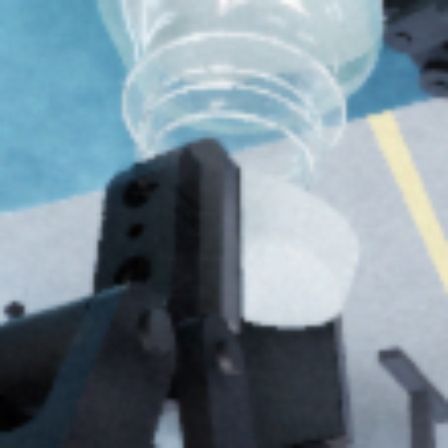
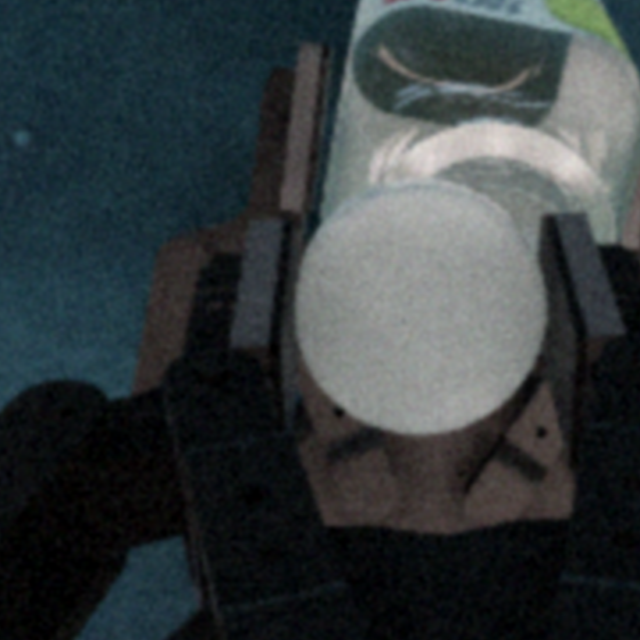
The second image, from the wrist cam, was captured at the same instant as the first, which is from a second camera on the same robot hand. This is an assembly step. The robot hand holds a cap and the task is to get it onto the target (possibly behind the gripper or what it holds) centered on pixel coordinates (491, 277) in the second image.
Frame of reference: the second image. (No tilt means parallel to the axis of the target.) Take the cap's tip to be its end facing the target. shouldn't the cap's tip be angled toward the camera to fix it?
yes
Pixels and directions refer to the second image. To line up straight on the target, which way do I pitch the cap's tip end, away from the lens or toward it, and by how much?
Toward the lens, 15°
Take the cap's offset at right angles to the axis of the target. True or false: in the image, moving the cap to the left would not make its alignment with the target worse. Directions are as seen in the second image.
False
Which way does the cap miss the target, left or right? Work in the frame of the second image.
left
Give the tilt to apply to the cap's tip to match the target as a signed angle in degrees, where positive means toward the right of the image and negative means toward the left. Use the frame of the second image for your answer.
+3°
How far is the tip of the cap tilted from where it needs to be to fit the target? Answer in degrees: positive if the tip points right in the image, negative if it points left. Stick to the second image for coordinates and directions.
-3°
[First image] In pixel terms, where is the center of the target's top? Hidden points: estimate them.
(228, 171)
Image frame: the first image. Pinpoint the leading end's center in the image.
(260, 228)
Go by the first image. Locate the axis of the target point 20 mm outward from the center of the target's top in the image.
(221, 263)
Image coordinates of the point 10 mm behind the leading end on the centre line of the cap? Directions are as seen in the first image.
(244, 273)
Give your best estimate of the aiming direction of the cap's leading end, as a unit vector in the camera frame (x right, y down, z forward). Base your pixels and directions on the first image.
[0.32, -0.78, 0.54]
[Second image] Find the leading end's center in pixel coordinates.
(418, 298)
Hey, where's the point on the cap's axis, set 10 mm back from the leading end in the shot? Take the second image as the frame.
(421, 310)
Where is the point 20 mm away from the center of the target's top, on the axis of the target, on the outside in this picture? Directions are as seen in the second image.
(496, 334)
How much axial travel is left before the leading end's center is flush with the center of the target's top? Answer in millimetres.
5.7 mm
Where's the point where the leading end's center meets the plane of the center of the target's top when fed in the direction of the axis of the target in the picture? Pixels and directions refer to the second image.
(419, 283)
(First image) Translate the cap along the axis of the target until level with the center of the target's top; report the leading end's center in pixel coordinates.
(261, 204)
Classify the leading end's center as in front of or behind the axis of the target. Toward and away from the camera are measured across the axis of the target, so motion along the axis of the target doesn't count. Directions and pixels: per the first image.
behind
